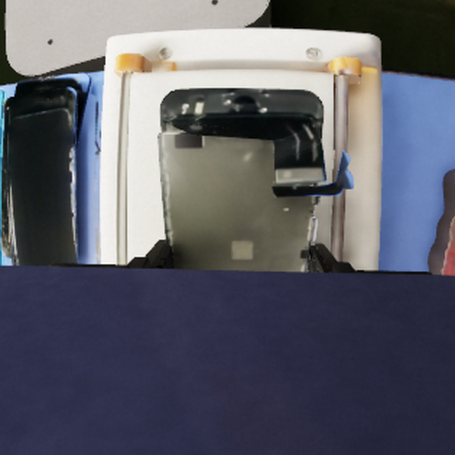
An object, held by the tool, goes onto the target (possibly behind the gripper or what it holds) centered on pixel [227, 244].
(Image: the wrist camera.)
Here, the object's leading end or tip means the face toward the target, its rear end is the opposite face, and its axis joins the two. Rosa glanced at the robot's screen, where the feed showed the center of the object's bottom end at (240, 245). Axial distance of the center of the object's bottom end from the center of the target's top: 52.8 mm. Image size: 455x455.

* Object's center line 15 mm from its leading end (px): (240, 264)
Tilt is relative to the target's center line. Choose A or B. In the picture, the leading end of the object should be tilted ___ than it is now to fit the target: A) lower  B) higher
A
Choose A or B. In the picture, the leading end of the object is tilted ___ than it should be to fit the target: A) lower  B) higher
B
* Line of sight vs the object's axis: 30°
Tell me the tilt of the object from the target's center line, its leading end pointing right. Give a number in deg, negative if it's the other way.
-3
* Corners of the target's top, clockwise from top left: (130, 72), (334, 70), (322, 410), (135, 403)
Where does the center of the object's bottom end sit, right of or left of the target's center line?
Right
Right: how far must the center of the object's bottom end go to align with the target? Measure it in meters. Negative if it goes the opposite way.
-0.0108
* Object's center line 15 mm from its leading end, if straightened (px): (238, 249)
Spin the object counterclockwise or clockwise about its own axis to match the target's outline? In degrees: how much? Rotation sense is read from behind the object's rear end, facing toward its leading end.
Counterclockwise, 1°
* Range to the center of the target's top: 23.8 cm
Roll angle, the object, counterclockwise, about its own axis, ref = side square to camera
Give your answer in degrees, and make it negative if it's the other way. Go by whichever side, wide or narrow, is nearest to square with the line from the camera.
1
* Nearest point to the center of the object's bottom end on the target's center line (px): (215, 257)
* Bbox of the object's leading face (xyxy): [159, 88, 324, 356]
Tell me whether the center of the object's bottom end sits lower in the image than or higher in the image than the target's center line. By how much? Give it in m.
Higher, 0.0053 m
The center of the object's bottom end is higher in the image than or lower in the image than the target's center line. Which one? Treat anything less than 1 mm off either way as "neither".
Higher
